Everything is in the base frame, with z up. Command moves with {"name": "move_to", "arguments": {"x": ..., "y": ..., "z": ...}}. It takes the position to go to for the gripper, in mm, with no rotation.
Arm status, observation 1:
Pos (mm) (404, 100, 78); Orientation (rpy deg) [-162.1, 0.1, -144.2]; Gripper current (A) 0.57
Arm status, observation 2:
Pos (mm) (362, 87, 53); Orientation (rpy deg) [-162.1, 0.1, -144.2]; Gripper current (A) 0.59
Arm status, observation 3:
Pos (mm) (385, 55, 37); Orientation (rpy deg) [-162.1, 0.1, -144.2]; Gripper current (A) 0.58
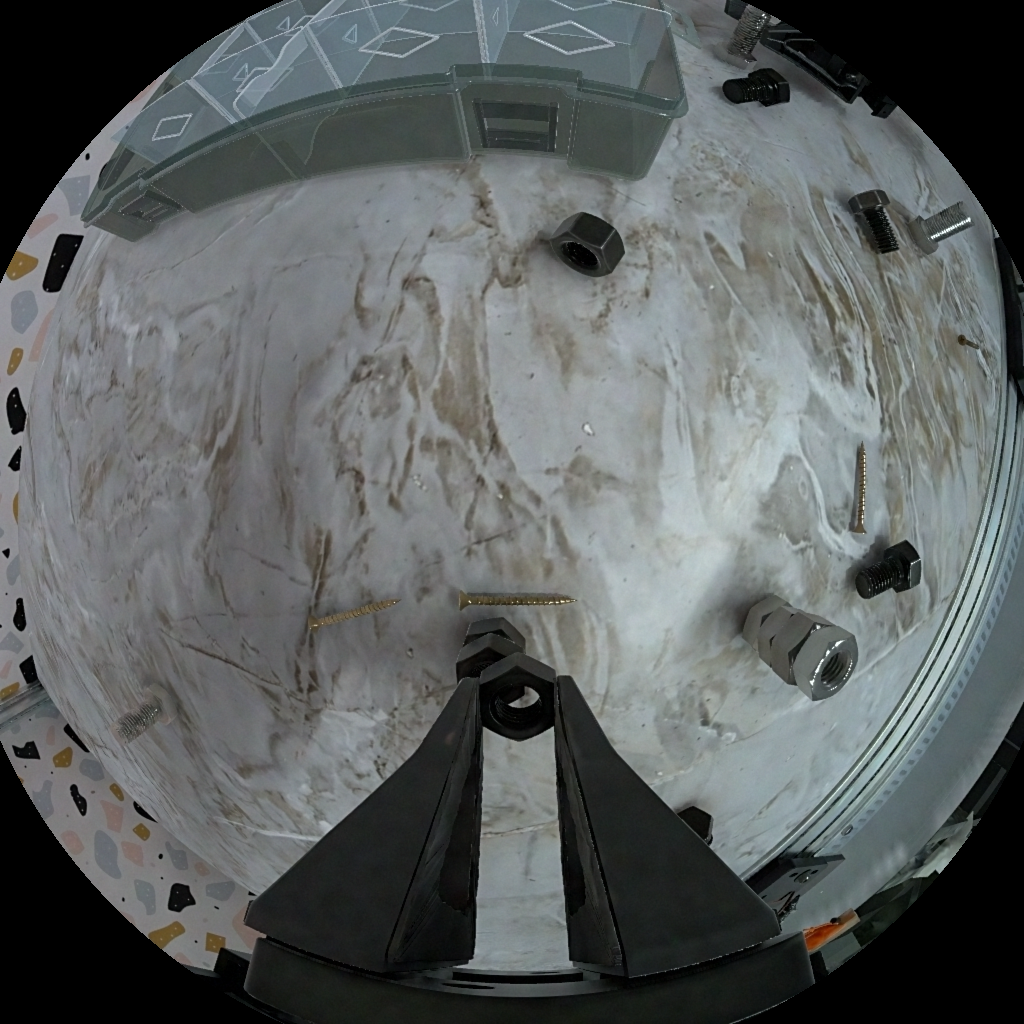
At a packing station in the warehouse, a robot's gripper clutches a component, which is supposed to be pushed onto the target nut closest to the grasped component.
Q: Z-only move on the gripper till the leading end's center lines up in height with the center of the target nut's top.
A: {"name": "move_to", "arguments": {"x": 385, "y": 55, "z": 31}}

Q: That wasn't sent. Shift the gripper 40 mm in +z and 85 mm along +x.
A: {"name": "move_to", "arguments": {"x": 470, "y": 55, "z": 77}}
